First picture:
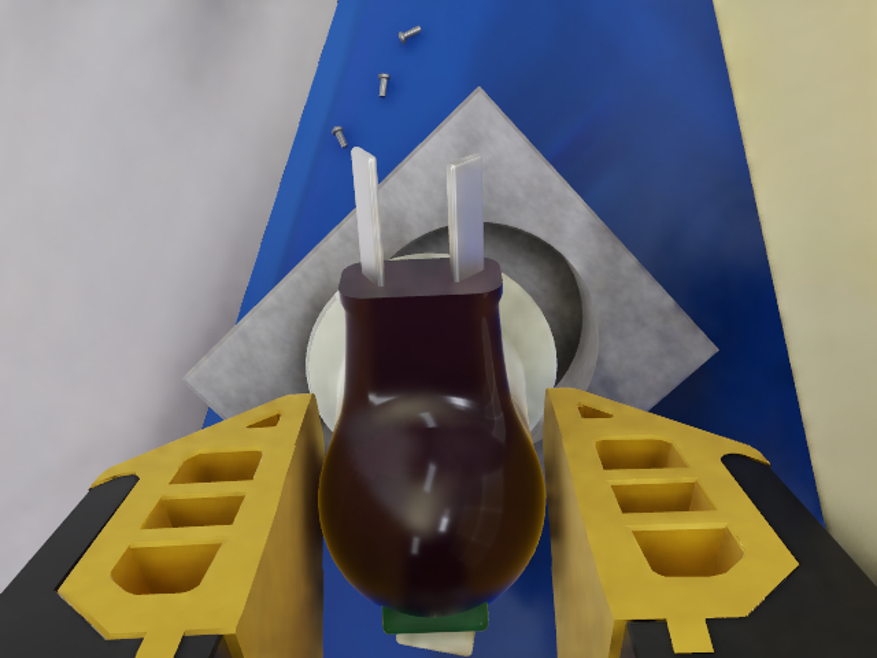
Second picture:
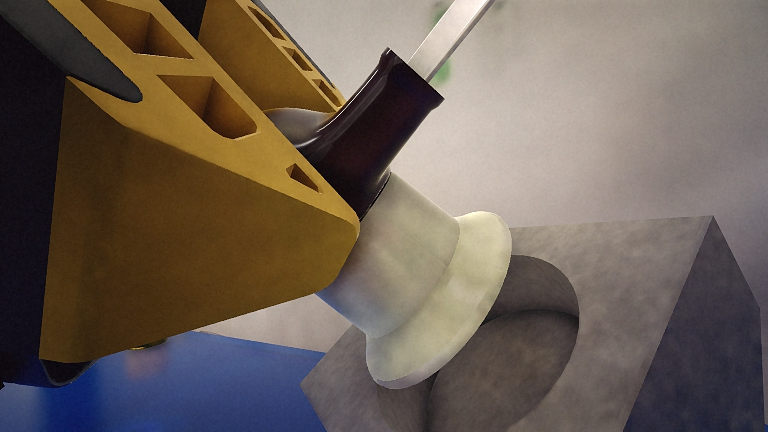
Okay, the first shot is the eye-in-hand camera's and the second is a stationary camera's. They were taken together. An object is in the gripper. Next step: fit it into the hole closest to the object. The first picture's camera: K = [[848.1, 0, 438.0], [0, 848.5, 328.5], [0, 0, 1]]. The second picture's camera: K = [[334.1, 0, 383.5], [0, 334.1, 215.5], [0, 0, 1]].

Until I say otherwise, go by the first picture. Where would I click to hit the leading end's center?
(431, 367)
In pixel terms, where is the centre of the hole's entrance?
(477, 343)
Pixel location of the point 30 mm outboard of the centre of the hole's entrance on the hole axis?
(484, 388)
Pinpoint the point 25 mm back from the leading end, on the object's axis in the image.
(431, 438)
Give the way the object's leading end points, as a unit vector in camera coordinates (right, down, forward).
[-0.01, -0.44, 0.90]
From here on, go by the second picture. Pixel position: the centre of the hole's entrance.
(463, 331)
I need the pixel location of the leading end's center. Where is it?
(434, 293)
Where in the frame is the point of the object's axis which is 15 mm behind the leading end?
(388, 257)
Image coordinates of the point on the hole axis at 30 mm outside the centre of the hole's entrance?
(381, 233)
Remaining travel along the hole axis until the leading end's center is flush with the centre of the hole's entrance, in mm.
6.4 mm
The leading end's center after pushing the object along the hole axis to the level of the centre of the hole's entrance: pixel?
(449, 311)
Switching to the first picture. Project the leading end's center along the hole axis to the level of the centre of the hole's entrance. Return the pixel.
(431, 358)
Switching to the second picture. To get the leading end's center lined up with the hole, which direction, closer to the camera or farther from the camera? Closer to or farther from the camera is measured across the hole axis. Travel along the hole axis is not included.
closer
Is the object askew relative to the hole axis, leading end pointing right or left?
right
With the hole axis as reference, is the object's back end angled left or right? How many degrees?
12° left
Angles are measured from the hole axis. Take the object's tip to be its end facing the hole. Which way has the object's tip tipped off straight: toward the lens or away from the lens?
Toward the lens, by 4°.
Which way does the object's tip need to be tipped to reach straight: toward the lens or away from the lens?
Away from the lens, by 4°.
